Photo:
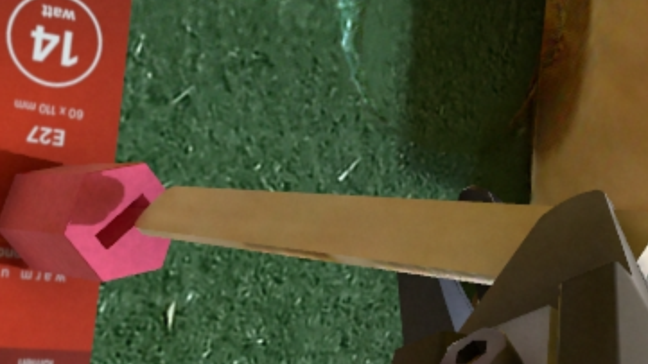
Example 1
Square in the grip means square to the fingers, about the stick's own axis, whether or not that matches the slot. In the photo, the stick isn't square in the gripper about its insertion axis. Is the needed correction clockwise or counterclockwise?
Clockwise
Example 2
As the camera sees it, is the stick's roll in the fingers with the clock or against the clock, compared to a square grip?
against the clock
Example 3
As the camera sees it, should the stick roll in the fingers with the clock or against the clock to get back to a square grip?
with the clock
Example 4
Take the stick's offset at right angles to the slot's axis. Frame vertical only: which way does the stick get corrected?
Toward the bottom
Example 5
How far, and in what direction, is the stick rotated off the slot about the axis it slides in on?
5.6 degrees counterclockwise
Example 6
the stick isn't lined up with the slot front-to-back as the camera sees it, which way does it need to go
forward, toward the camera
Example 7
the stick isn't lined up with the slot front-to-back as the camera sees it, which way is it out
back, away from the camera
